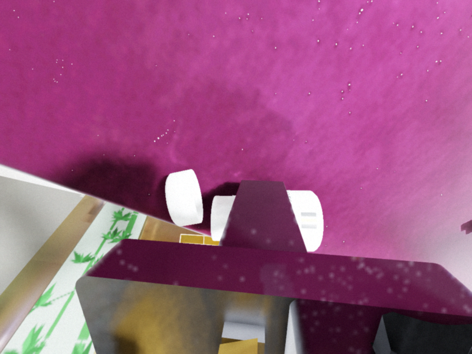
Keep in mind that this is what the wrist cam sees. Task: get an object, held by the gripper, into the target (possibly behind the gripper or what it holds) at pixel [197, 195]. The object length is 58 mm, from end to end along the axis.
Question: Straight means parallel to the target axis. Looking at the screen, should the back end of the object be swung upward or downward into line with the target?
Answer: upward

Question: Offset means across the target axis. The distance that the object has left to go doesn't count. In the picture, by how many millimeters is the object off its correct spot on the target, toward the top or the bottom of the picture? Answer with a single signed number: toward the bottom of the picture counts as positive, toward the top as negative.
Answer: +14.5 mm

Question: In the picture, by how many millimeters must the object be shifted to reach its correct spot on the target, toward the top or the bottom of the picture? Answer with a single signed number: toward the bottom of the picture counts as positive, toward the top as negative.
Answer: -14.5 mm

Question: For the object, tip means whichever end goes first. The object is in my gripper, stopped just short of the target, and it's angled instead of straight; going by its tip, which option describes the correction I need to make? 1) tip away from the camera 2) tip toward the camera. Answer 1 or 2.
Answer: 2

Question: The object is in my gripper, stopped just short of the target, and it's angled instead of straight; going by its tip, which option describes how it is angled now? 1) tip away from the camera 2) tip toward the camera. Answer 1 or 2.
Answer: 1

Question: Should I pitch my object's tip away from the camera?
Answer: No.
